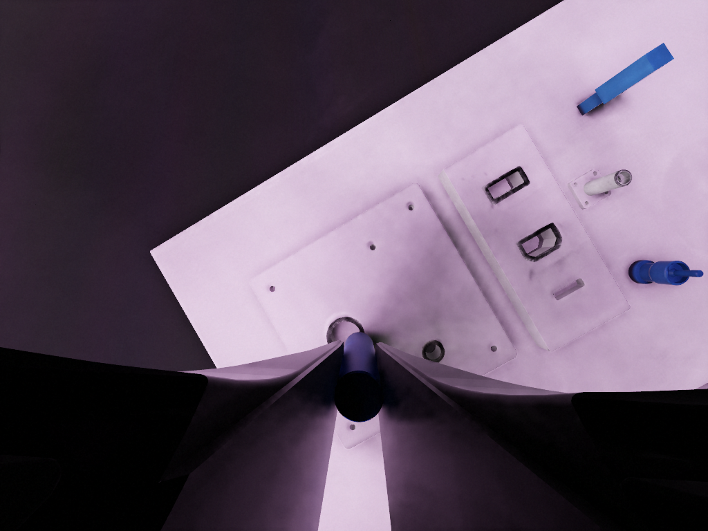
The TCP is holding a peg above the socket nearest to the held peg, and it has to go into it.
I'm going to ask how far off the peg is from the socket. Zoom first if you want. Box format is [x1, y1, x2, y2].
[290, 310, 440, 460]
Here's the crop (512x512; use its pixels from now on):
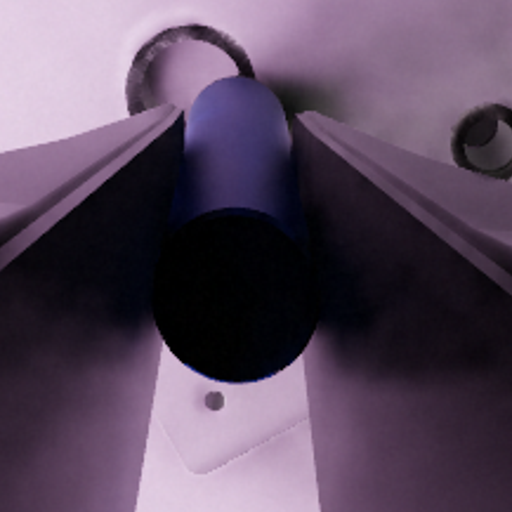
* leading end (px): (236, 124)
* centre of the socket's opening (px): (192, 91)
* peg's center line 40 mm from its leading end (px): (236, 248)
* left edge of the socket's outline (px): (140, 85)
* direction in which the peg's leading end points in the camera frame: [0.03, 0.06, 1.00]
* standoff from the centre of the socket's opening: 3.5 mm
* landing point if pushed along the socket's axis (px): (237, 116)
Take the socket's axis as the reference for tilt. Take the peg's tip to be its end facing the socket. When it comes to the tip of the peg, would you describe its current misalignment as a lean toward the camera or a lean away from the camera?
Away
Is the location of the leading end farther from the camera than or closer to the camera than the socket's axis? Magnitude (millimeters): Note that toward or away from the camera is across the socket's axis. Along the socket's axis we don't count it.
farther, 3.4 mm
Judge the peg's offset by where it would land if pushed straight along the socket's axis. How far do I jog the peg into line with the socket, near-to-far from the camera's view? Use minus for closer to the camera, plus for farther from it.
-3.4 mm
